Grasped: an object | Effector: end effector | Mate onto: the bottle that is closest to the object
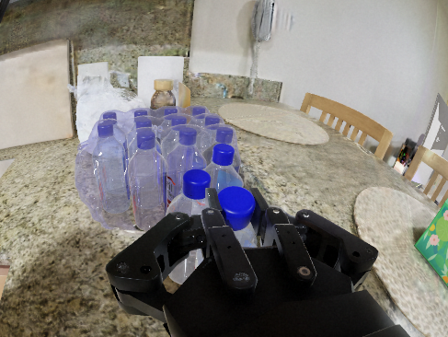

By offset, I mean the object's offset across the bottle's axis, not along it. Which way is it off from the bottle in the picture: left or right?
Left
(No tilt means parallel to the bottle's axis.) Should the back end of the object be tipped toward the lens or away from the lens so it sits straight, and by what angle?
Away from the lens, 11°
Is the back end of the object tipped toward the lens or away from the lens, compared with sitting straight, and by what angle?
Toward the lens, 11°
